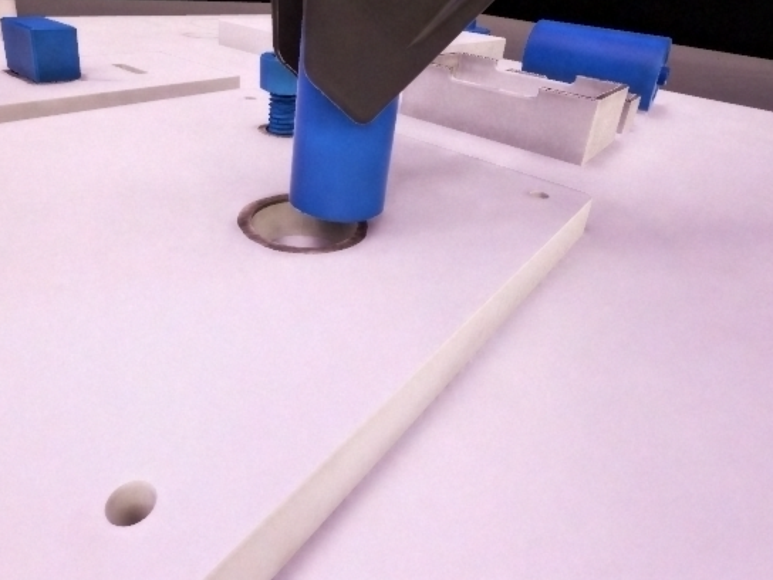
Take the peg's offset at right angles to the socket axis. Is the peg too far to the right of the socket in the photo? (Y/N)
Y
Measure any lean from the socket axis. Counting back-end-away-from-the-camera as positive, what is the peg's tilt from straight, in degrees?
3 degrees
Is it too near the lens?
No
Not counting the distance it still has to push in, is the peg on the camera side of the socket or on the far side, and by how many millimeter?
On the far side, 1 mm.
